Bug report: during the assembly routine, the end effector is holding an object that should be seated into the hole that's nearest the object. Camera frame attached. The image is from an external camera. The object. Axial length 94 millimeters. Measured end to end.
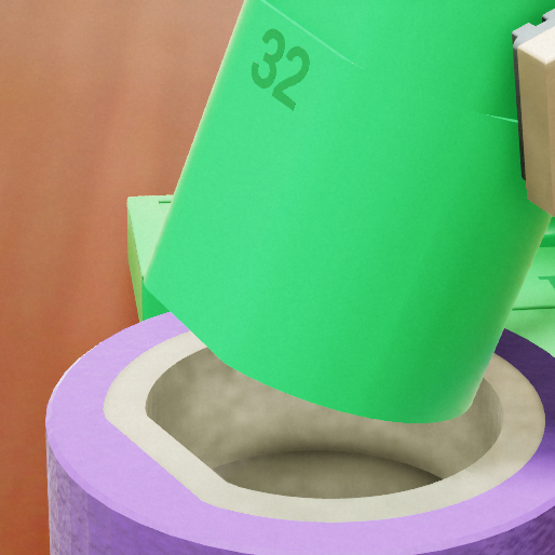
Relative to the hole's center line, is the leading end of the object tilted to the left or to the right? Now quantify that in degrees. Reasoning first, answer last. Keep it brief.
Leading end at [310, 334]
30 mm back along its center line: [400, 105]
If it were straight, that would be at [315, 97]
The difference has a component of 85.6 px to the right
At about 8.74 px/mm, that's 85.6 / 8.74 = 9.8 mm
Its upper end leans asin(9.8 / 30) = 19° that way, so its leading end points to the left
Answer: Left, 19 deg

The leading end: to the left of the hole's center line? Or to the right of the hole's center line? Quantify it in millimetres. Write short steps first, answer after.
Leading end at [310, 334], hole at [324, 407]
Gap along the axis ≈ 11.3 mm
Pushed straight in, it lands at [308, 416]
Its miss has a component of 15.9 px to the left
Scale that way ≈ 8.17 px/mm
Offset = 15.9 / 8.17 = 1.9 mm
Answer: Left, 1.9 mm

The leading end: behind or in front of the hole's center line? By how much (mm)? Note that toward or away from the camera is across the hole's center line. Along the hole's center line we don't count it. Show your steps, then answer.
Leading end at [310, 334], hole at [324, 407]
Gap along the axis ≈ 11.3 mm
Pushed straight in, it lands at [308, 416]
Its miss has a component of 9.9 px toward the viewer
Scale that way ≈ 3.89 px/mm
Offset = 9.9 / 3.89 = 2.5 mm
Answer: In front, 2.5 mm

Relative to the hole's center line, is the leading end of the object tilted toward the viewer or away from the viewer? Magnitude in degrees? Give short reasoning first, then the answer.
If it were straight, the object would be seen about 64° from end-on
It's seen about 70° from end-on
Its upper end leans 70 - 64 = 6° away from the viewer, so its leading end points toward the viewer
Answer: Toward, 6 deg

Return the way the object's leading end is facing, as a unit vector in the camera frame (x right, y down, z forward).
[-0.35, 0.88, 0.32]
